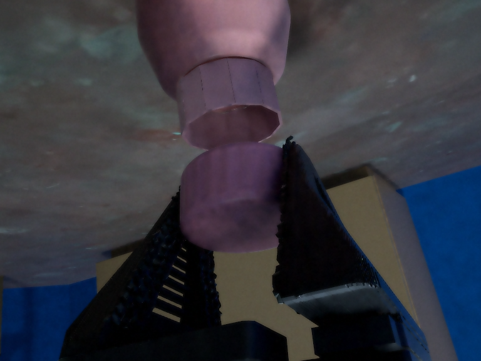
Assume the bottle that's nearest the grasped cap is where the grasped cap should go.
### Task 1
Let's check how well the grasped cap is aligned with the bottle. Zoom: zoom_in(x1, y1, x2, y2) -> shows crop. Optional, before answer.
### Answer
zoom_in(110, 70, 320, 280)
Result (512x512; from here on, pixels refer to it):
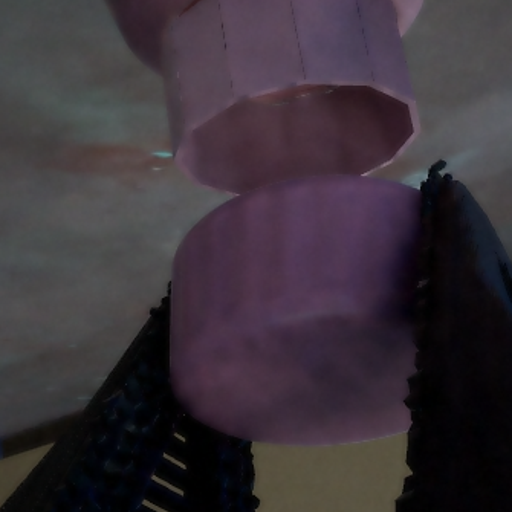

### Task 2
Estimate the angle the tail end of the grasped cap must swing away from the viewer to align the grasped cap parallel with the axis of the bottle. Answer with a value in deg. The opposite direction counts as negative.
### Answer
14

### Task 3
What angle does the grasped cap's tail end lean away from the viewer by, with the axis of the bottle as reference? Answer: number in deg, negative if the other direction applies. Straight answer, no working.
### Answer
-14

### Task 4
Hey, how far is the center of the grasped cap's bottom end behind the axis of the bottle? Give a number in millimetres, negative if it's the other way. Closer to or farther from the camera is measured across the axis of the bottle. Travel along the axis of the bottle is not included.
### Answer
-2.0

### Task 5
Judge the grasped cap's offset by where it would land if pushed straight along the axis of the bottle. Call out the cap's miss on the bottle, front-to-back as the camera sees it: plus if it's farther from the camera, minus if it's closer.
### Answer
-2.0 mm

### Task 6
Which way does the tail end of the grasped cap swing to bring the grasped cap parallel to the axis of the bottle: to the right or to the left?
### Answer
Right

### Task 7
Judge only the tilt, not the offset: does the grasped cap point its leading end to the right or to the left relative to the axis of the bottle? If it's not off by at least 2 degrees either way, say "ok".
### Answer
Right
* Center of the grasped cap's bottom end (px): (322, 260)
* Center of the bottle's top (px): (299, 146)
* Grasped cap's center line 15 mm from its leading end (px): (329, 334)
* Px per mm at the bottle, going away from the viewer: 2.3
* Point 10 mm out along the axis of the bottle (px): (307, 193)
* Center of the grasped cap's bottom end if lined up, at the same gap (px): (320, 264)
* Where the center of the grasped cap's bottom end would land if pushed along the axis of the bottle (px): (300, 140)
